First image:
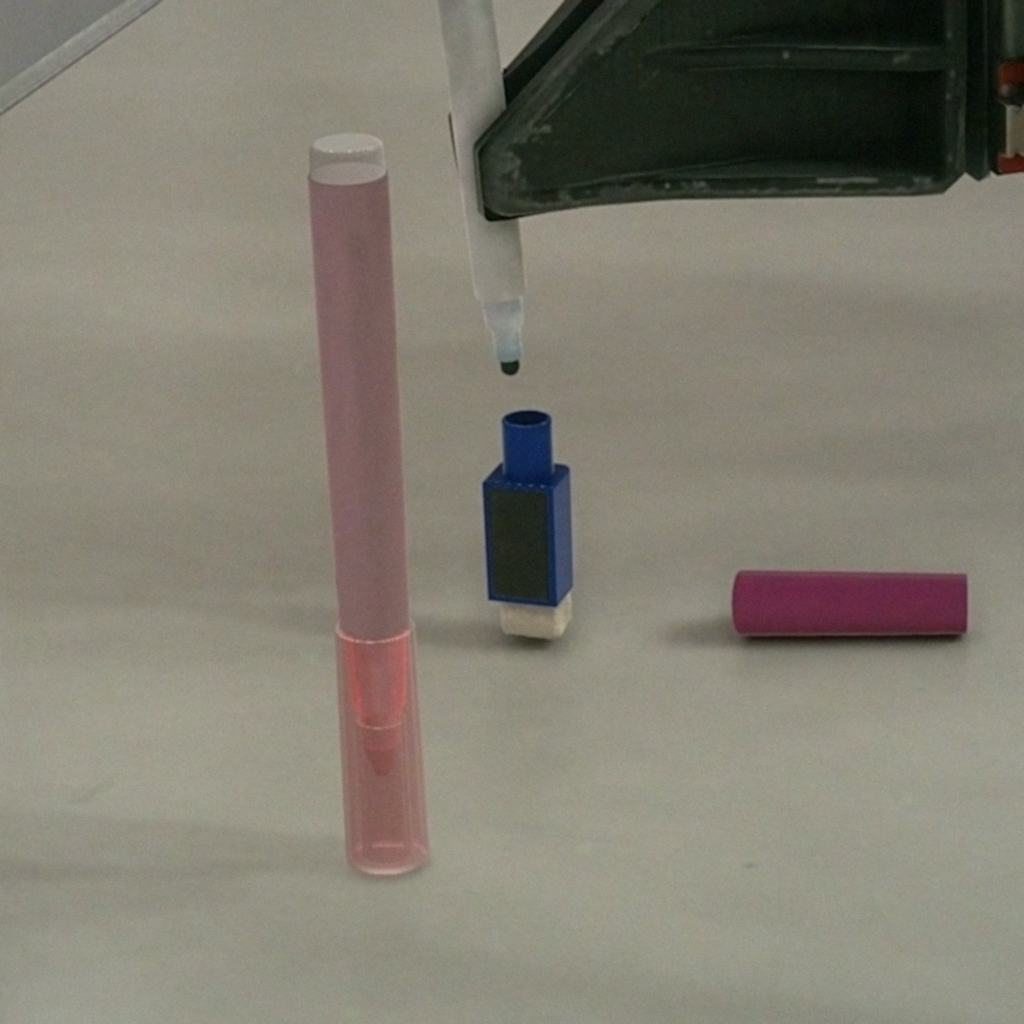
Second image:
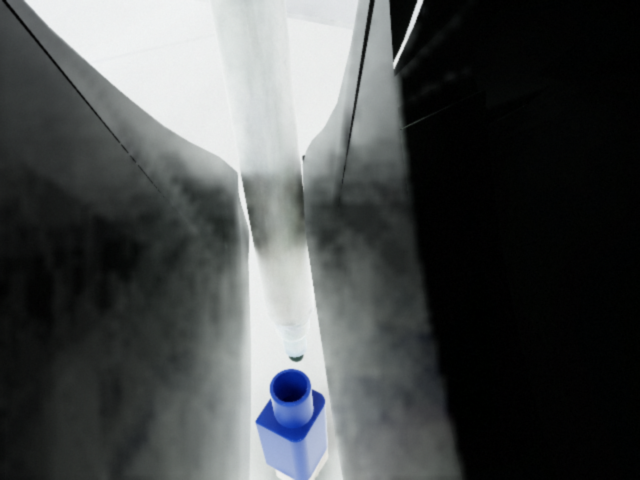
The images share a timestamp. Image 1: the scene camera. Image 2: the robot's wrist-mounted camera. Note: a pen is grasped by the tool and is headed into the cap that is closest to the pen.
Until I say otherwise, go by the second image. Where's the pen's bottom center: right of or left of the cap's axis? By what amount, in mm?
Right, 2.2 mm
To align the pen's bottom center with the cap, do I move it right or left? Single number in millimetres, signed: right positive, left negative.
-2.2
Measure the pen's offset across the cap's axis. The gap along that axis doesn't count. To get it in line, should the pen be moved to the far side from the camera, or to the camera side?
To the camera side, 1.8 mm.
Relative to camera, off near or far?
Far
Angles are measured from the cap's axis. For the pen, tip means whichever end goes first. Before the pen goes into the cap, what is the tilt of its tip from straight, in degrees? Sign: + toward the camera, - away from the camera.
+5°
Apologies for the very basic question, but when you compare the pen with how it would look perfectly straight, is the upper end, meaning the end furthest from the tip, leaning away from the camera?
Yes
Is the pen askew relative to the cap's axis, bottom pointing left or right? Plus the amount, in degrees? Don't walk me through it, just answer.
0 degrees
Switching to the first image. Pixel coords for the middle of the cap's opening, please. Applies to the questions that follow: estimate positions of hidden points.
[526, 418]
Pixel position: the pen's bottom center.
[511, 375]
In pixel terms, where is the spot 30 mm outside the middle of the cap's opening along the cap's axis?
[519, 256]
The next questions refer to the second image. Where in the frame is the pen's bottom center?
[297, 358]
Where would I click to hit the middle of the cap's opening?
[290, 386]
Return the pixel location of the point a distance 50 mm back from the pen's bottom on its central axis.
[269, 156]
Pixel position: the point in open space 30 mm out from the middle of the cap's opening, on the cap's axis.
[277, 299]
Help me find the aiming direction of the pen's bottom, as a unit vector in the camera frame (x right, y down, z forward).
[0.06, 0.75, 0.66]
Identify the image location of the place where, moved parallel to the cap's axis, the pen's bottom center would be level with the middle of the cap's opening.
[299, 377]
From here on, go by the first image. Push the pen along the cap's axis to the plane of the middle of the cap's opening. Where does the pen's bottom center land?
[512, 415]
